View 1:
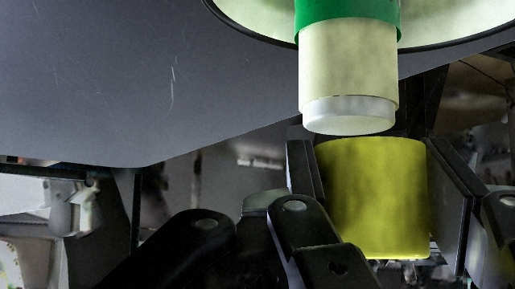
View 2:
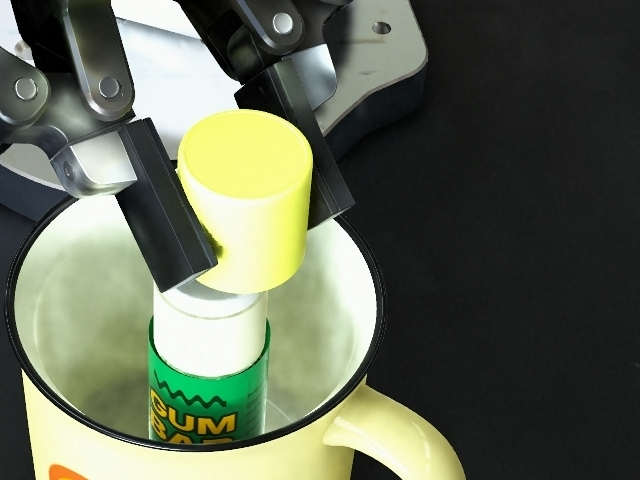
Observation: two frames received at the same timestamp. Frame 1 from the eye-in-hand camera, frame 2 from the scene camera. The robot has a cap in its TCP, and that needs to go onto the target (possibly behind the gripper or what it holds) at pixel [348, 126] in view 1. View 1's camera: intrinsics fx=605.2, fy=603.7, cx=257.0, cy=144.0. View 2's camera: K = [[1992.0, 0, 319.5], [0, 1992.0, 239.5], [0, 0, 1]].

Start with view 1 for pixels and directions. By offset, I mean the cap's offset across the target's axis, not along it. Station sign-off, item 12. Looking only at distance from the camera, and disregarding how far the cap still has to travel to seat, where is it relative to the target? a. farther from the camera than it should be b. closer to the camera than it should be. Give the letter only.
a
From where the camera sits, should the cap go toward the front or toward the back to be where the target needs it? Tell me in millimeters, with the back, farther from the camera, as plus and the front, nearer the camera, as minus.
-3.9 mm
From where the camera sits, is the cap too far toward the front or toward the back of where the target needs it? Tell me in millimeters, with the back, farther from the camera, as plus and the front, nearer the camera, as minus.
+3.9 mm
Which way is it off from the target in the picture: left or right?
Right
